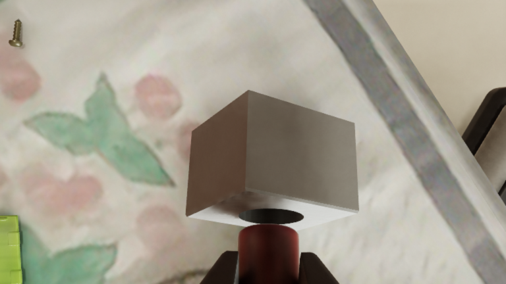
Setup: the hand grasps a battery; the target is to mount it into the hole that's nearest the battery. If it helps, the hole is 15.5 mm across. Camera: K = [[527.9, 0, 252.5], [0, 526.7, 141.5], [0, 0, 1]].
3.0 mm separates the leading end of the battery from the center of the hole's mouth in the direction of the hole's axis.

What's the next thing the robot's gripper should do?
Swing the battery's rear end 6.3° away from the camera, pivoting on its leading end. Shift the battery 1 mm right and 2 mm away from the camera. Then slide it straight in.
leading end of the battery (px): [268, 228]
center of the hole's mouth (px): [271, 216]
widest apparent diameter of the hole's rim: 65 px
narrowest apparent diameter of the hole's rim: 16 px
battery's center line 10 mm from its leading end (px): [268, 270]
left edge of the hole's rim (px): [238, 216]
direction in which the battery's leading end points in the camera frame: [0.02, -0.88, 0.47]
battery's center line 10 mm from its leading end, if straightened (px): [267, 271]
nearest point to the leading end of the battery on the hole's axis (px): [270, 229]
